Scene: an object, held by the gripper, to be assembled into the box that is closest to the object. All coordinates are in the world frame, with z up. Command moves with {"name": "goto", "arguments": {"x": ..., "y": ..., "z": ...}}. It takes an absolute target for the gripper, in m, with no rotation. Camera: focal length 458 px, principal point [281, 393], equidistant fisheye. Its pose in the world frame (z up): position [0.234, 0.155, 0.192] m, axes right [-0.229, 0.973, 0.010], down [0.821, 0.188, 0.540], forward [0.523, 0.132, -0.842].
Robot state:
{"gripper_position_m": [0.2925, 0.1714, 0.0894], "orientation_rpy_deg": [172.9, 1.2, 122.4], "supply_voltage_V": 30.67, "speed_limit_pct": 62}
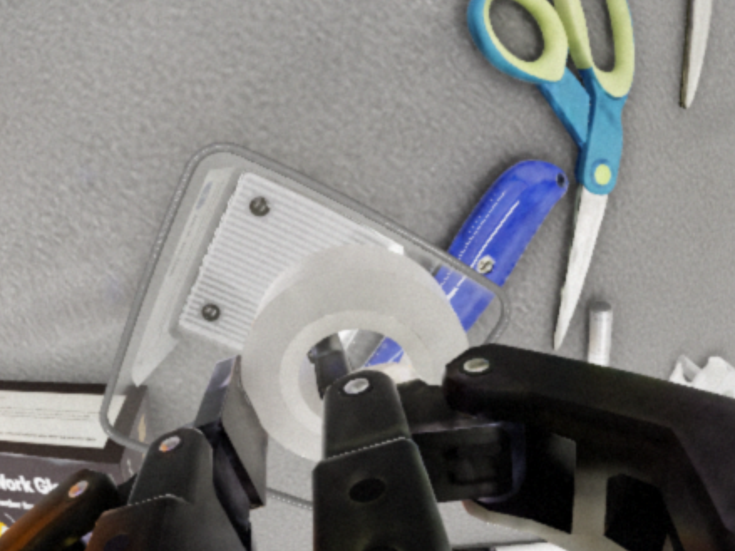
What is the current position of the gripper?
[0.2925, 0.1714, 0.0894]

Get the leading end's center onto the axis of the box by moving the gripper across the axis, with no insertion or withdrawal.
{"name": "goto", "arguments": {"x": 0.3074, "y": 0.1592, "z": 0.0894}}

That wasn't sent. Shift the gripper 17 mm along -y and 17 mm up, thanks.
{"name": "goto", "arguments": {"x": 0.2925, "y": 0.1544, "z": 0.1064}}
